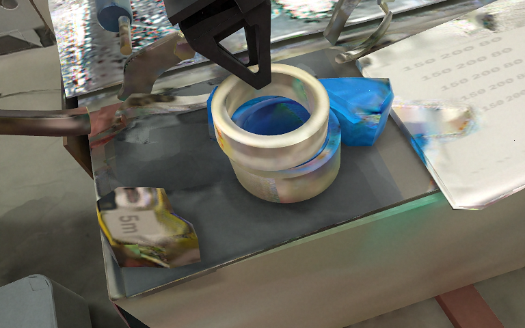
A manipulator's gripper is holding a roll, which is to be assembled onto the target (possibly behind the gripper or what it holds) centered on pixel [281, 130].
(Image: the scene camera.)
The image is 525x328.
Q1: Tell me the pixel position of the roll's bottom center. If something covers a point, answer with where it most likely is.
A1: [270, 124]

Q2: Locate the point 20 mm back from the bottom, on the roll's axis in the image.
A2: [270, 107]

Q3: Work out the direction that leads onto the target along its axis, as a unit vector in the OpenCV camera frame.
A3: [0.07, 0.54, 0.84]

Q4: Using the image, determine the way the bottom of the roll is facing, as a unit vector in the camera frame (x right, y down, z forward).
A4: [0.04, 0.62, 0.78]

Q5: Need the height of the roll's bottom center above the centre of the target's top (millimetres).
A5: 23.5 mm

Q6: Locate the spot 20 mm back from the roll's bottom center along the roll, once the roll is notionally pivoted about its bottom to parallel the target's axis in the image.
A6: [269, 109]

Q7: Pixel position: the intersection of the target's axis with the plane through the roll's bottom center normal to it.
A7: [280, 114]

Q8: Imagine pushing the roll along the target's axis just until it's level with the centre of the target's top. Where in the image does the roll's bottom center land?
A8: [272, 140]

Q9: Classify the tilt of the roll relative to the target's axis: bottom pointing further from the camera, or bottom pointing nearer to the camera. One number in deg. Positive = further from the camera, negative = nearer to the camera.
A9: -6

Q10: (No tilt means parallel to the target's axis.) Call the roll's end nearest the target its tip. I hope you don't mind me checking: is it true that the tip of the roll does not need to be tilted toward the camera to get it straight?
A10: Yes

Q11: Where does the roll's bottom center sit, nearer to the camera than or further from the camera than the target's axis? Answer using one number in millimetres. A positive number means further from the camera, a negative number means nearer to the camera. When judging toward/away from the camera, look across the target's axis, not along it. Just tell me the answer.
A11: -11.1

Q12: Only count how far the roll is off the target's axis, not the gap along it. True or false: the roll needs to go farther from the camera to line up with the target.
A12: True

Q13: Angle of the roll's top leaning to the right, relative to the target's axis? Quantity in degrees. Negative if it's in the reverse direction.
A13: 2
